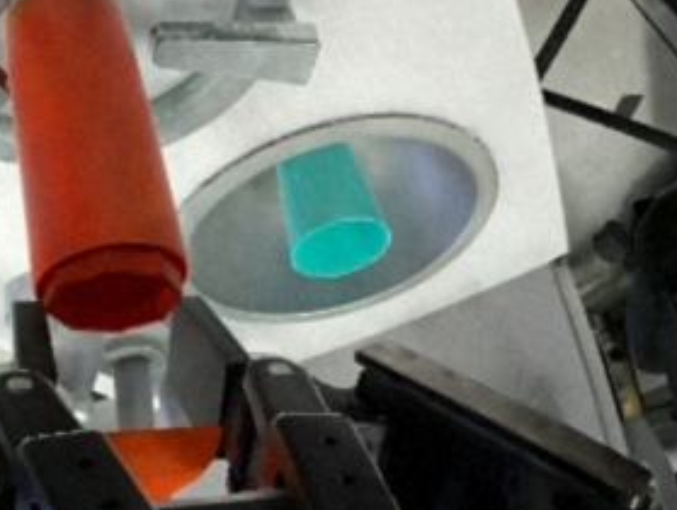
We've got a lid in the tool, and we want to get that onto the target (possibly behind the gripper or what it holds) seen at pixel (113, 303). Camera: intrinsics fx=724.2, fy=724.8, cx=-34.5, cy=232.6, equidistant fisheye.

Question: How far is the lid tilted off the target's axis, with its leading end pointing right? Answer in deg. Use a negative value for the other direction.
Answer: 2
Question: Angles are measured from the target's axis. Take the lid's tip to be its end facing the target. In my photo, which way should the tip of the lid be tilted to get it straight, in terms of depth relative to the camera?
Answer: Away from the camera
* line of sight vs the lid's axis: 87°
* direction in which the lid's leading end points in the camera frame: [0.01, -0.95, 0.32]
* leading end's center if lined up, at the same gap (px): (122, 431)
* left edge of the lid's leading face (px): (41, 434)
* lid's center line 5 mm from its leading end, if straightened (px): (133, 456)
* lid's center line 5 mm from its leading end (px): (132, 457)
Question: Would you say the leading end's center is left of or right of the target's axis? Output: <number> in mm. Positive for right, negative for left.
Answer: 1.7
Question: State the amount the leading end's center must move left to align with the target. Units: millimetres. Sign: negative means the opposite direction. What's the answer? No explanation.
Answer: 1.7
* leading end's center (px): (131, 431)
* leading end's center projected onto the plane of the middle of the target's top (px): (121, 303)
